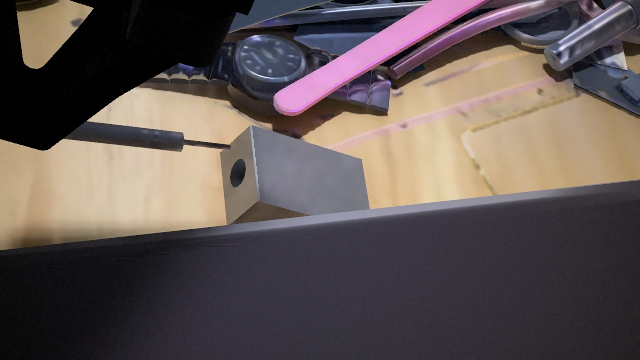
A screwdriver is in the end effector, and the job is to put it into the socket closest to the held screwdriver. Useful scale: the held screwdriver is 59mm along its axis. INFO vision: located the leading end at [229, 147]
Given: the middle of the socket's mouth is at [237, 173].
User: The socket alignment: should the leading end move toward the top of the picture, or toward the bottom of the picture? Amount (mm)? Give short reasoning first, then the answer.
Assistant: Leading end at [229, 147], socket at [237, 173]
Gap along the axis ≈ 1.4 mm
Pushed straight in, it lands at [233, 148]
Its miss has a component of 22.3 px toward the top of the picture
Scale that way ≈ 3.51 px/mm
Offset = 22.3 / 3.51 = 6.4 mm
Answer: Down, 6.4 mm
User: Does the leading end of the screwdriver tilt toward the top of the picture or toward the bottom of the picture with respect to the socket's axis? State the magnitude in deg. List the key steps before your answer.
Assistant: Leading end at [229, 147]
30 mm back along its center line: [127, 135]
If it were straight, that would be at [138, 120]
The difference has a component of 17.8 px toward the bottom of the picture
At about 3.64 px/mm, that's 17.8 / 3.64 = 4.9 mm
Its rear end leans asin(4.9 / 30) = 9° that way, so its leading end points toward the top of the picture
Answer: Up, 9°
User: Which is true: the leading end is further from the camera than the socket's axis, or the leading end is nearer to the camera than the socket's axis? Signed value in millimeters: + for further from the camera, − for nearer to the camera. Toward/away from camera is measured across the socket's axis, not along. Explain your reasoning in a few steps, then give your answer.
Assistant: Leading end at [229, 147], socket at [237, 173]
Gap along the axis ≈ 1.4 mm
Pushed straight in, it lands at [233, 148]
Its miss has a component of 10.6 px further from the camera
Scale that way ≈ 1.77 px/mm
Offset = 10.6 / 1.77 = 6.0 mm
Answer: 6.0
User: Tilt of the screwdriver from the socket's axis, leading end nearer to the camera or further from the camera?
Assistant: Nearer
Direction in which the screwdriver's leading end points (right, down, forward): [0.92, 0.10, 0.38]
